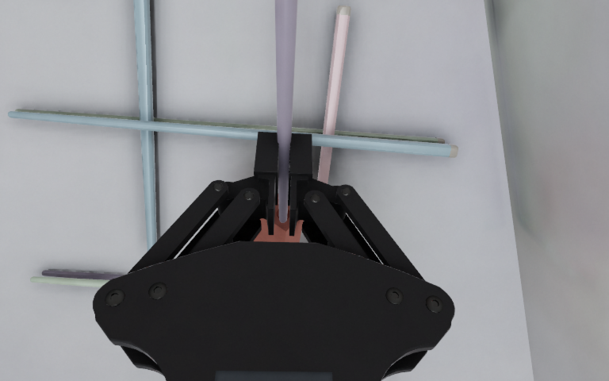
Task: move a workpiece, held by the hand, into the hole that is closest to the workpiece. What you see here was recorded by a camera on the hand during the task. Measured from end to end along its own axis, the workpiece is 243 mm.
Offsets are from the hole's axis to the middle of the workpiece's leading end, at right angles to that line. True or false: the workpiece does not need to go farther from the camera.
False
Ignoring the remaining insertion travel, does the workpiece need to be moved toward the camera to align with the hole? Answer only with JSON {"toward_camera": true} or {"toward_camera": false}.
{"toward_camera": false}
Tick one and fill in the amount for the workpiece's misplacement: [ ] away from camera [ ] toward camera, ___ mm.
Toward camera, 5.4 mm
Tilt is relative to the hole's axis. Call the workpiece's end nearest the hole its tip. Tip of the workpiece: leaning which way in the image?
Right
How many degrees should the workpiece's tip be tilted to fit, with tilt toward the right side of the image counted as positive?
-4°
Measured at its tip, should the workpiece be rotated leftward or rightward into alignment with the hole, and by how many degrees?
Leftward, 4°
